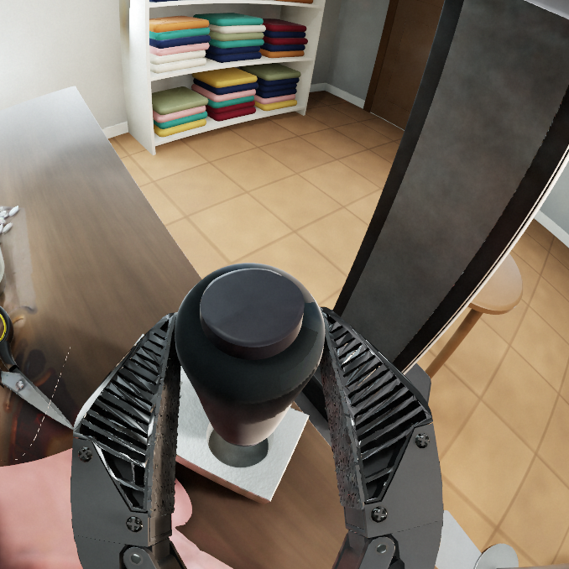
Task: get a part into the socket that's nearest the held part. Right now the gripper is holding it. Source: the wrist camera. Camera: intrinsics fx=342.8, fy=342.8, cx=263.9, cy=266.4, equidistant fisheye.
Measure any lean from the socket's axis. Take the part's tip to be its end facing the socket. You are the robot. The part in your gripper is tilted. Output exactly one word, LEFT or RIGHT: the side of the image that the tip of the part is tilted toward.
RIGHT
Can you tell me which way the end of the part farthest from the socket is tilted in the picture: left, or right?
Left
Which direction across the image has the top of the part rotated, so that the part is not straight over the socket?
Left
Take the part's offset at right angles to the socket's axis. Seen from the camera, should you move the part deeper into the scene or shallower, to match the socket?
Shallower
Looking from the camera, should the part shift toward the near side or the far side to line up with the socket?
Near side
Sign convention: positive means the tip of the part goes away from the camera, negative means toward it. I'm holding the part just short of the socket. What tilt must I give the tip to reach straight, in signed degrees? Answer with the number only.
-3
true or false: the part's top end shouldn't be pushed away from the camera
false
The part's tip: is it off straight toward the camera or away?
Away, by 3°.
